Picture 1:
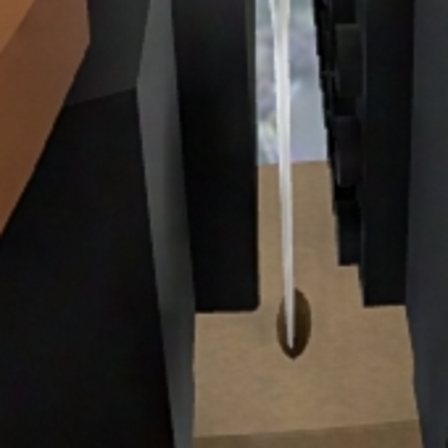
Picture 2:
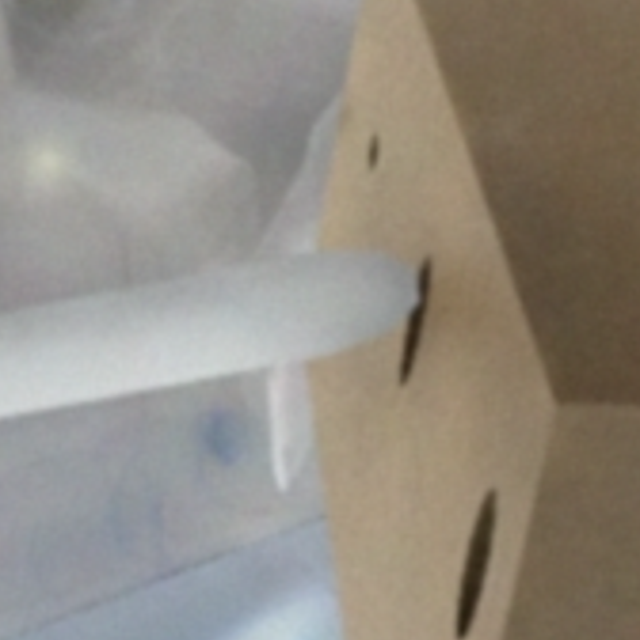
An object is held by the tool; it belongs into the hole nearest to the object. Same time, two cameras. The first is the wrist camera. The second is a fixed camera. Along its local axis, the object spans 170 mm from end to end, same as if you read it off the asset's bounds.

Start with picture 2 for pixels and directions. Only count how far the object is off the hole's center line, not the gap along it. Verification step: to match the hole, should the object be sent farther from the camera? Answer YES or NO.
YES

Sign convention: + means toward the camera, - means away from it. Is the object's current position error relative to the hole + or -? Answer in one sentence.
The error is +.

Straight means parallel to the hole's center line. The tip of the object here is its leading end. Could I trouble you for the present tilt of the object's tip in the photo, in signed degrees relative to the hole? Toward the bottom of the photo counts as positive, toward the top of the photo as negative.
-14°

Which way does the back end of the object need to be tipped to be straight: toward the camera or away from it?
The back end needs to be tipped toward the camera.

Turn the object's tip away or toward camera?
away

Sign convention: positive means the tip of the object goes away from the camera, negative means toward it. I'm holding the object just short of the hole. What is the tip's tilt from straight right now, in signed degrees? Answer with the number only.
-12

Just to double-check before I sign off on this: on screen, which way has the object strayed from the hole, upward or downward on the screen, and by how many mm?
Upward, 2.2 mm
